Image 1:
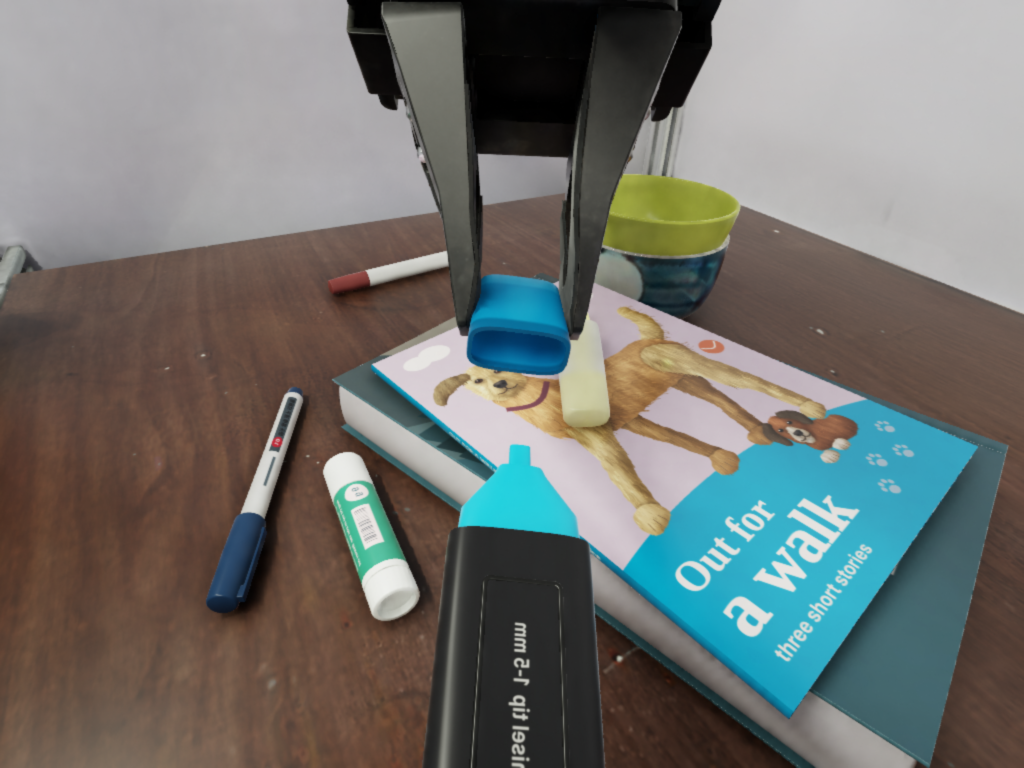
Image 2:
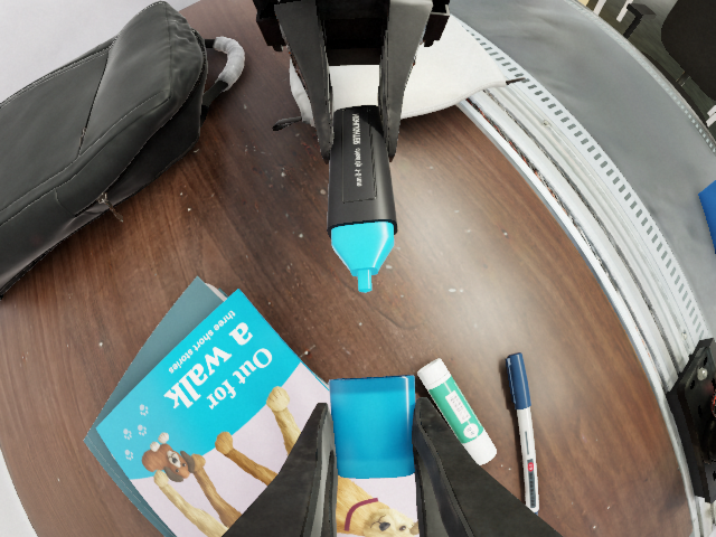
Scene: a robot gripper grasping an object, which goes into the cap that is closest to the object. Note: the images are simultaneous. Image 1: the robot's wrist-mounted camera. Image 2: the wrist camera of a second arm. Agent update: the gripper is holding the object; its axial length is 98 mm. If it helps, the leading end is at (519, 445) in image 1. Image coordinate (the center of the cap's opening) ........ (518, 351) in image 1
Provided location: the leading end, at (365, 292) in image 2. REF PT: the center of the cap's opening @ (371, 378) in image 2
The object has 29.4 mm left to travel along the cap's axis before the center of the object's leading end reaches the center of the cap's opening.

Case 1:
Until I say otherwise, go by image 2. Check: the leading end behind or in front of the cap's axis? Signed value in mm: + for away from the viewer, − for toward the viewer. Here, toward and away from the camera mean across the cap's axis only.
5.7
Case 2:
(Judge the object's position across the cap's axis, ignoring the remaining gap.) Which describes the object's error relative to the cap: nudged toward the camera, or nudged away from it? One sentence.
It's nudged away from the camera.
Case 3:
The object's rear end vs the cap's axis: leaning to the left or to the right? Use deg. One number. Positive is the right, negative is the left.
0.8
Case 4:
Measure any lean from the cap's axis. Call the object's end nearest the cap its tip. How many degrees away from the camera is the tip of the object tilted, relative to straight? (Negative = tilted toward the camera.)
-8.2°
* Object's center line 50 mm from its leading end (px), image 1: (514, 687)
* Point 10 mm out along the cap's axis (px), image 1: (518, 373)
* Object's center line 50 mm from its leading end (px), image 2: (360, 182)
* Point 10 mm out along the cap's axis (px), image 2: (370, 347)
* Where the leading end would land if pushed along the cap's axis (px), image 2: (369, 377)
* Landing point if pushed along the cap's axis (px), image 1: (519, 369)
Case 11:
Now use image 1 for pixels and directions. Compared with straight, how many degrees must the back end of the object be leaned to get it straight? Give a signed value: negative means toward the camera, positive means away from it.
-8.1°
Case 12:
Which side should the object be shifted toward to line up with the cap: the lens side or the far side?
the lens side
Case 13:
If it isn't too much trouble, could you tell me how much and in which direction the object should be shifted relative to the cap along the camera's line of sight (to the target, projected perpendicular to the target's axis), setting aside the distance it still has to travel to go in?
5.8 mm toward the camera
